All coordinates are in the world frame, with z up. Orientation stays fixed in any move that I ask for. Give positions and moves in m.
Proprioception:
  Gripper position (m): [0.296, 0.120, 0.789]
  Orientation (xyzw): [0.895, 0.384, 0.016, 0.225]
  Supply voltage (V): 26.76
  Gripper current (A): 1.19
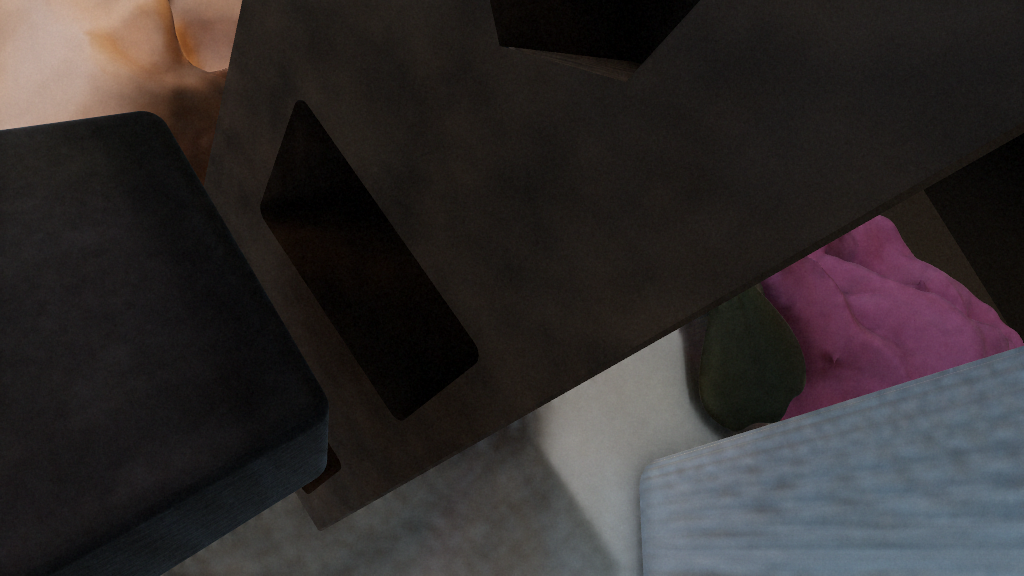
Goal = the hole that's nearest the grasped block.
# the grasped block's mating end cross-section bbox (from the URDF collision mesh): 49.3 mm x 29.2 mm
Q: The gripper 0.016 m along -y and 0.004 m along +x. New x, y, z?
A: [0.300, 0.104, 0.789]
